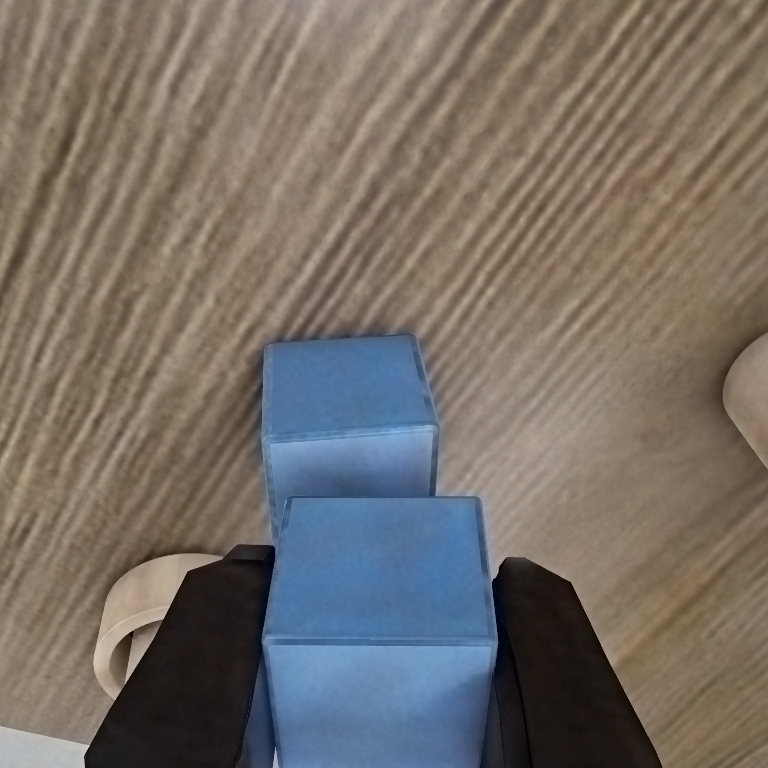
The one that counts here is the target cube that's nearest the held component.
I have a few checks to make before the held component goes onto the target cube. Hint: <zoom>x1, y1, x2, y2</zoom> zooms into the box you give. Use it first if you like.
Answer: <zoom>140, 300, 590, 750</zoom>
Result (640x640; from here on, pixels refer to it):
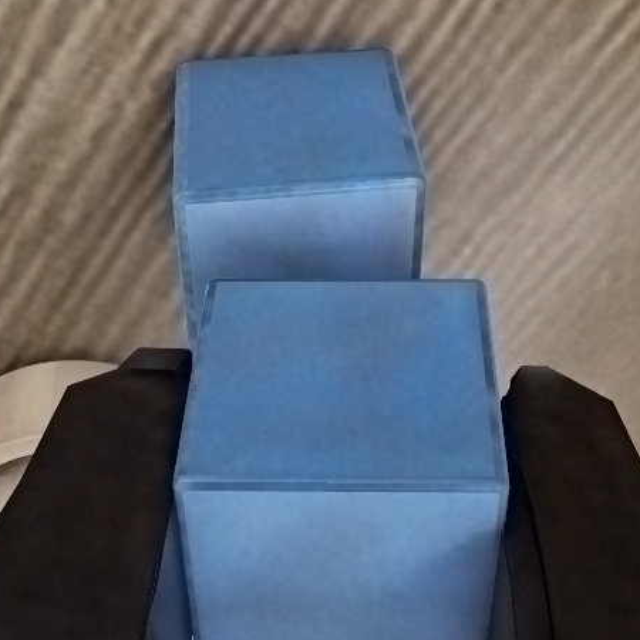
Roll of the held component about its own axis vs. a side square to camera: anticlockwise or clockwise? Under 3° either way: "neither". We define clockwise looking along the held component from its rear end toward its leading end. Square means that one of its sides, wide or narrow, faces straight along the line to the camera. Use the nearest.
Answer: neither
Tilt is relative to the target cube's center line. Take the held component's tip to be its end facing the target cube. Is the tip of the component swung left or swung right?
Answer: It's swung right.
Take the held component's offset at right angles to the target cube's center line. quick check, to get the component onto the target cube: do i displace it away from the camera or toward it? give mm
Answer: toward the camera, 2.1 mm
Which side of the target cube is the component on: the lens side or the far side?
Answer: the far side
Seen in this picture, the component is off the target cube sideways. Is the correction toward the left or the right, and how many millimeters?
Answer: Toward the left, 3.7 mm
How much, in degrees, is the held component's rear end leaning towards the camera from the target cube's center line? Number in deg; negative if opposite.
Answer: +1
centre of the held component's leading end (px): x=346, y=374
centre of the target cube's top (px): x=303, y=287
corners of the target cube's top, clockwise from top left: x=170, y=194, x=429, y=178, x=419, y=367, x=191, y=385
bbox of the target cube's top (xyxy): [170, 178, 429, 385]
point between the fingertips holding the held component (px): x=345, y=434
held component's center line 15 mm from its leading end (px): x=343, y=484
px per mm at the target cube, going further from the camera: 6.1
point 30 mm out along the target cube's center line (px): x=325, y=495
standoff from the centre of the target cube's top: 12.7 mm
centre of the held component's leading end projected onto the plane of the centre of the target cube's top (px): x=336, y=296
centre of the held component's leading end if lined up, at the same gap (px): x=312, y=365
